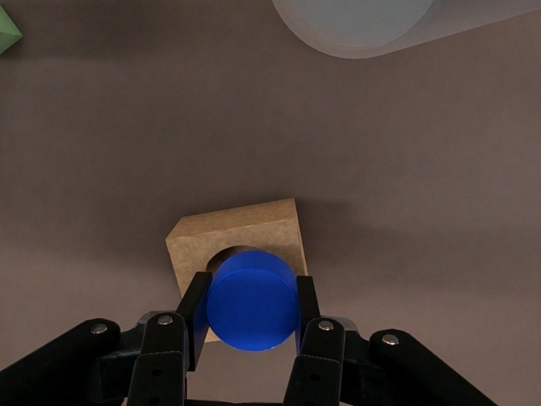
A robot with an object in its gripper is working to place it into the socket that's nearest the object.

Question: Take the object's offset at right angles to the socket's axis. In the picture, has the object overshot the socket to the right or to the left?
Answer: It has overshot to the right.
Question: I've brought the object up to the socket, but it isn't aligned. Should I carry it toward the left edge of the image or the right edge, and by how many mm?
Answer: The left edge, 5.4 mm
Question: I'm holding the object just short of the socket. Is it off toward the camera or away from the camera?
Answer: It's off toward the camera.
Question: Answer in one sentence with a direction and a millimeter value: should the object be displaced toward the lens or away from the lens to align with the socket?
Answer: It should be displaced 2.5 mm away from the lens.
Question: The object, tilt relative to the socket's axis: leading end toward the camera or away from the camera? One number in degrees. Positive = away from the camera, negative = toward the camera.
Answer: 2
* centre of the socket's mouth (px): [243, 284]
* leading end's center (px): [255, 290]
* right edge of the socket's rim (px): [285, 290]
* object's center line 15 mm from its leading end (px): [252, 309]
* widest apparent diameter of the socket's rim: 84 px
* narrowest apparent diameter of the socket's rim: 74 px
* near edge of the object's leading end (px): [261, 251]
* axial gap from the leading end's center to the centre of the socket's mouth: 8.6 mm
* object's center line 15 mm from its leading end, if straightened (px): [252, 310]
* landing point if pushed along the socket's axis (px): [256, 281]
